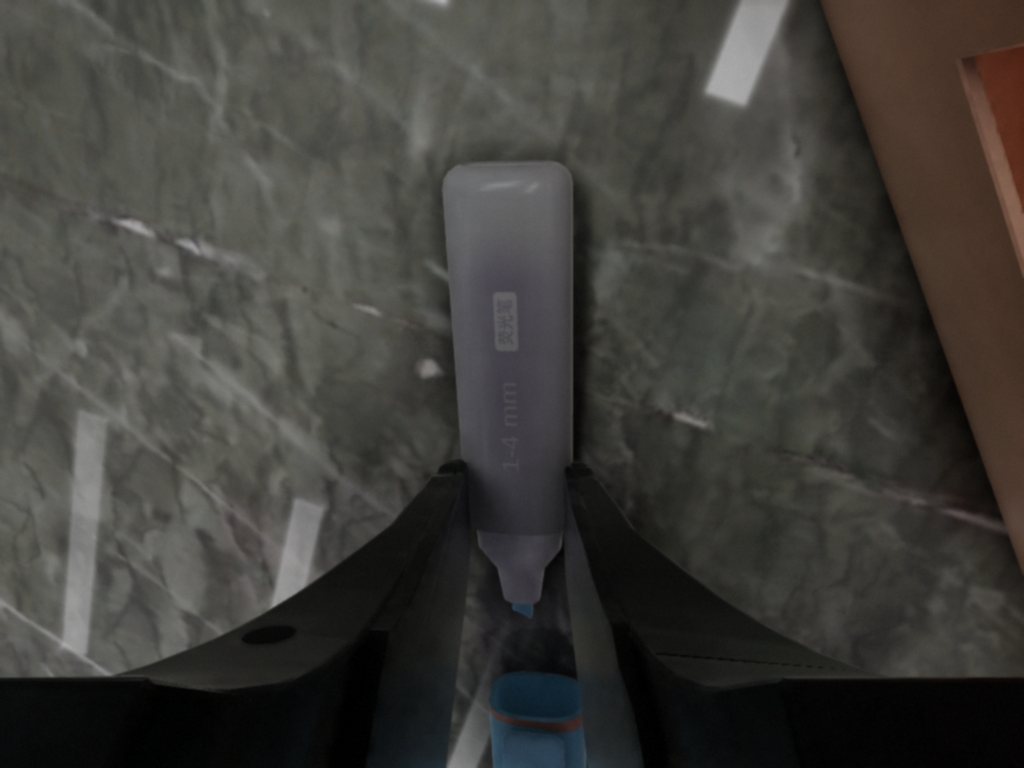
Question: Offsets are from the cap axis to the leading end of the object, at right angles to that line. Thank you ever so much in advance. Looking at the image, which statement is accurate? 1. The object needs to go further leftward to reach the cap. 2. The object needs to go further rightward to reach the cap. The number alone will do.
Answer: 2
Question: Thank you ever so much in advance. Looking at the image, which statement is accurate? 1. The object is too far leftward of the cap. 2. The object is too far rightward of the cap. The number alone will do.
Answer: 1
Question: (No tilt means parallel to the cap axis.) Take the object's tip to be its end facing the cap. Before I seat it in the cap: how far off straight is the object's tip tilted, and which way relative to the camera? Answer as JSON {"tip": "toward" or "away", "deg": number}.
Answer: {"tip": "away", "deg": 3}
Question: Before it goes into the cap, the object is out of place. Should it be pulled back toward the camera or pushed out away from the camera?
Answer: Pulled back
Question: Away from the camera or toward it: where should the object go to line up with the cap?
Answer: Toward it
